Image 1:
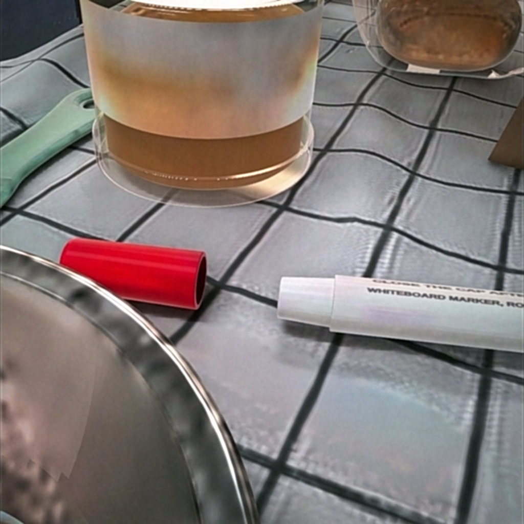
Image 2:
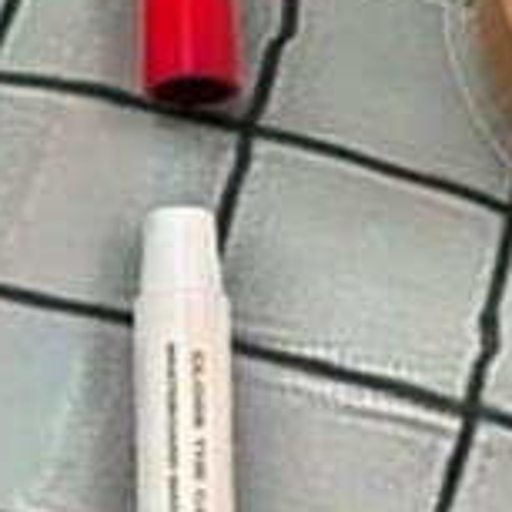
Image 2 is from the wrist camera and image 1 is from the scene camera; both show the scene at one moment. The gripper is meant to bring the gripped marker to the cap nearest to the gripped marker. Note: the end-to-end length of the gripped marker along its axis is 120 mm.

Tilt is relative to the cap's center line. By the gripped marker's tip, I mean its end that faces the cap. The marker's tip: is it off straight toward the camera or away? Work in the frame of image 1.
Away, by 2°.

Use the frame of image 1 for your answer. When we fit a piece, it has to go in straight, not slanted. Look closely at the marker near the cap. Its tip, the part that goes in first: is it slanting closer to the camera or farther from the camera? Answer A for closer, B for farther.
B

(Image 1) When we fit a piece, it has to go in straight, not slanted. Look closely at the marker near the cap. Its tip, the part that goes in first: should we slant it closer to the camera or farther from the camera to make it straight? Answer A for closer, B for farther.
A

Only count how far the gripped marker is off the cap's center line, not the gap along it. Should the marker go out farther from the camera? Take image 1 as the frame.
Yes

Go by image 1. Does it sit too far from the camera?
No.

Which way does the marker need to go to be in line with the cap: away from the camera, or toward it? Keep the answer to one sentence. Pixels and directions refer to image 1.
It needs to go away from the camera.

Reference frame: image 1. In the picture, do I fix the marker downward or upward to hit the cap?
Fix it upward in the picture.

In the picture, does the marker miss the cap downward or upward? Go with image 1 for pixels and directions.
It misses downward in the picture.

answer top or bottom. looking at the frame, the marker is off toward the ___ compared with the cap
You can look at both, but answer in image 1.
bottom
